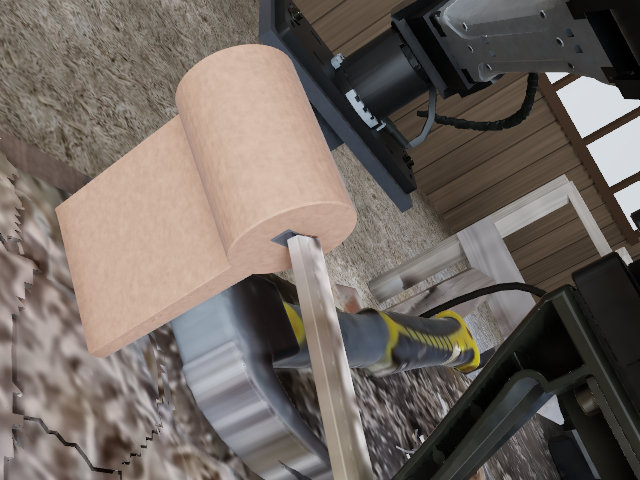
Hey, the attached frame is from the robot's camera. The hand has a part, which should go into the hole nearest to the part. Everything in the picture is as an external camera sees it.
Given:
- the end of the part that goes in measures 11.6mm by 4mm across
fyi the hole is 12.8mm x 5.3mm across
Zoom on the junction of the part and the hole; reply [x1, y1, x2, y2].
[210, 160, 420, 370]
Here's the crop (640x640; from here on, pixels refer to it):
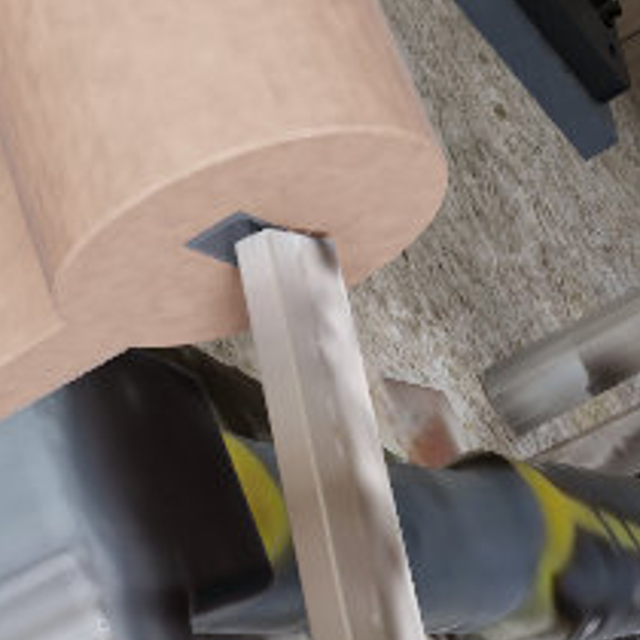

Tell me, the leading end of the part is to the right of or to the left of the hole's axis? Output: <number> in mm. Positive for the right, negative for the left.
2.7

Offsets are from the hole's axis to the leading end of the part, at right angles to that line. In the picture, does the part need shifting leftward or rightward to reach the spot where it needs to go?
It needs shifting leftward.

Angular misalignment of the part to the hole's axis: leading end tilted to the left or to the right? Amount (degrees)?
8° right

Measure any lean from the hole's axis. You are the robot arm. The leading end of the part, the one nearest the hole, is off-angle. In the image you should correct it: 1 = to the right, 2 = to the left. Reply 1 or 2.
2

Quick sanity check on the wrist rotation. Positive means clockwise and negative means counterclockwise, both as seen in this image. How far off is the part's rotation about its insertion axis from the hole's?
-7°

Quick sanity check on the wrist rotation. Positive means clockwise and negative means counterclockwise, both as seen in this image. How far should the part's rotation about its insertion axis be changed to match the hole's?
7°

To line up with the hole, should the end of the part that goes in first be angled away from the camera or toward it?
away

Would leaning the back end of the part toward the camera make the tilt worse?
No
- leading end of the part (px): [284, 237]
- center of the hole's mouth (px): [255, 246]
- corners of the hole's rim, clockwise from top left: [194, 245], [242, 216], [313, 247], [267, 274]
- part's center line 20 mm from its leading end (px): [329, 448]
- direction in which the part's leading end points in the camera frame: [-0.20, -0.92, 0.33]
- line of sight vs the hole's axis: 66°
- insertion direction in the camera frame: [-0.34, -0.85, 0.40]

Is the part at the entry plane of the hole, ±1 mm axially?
yes
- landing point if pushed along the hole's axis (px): [282, 232]
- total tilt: 10°
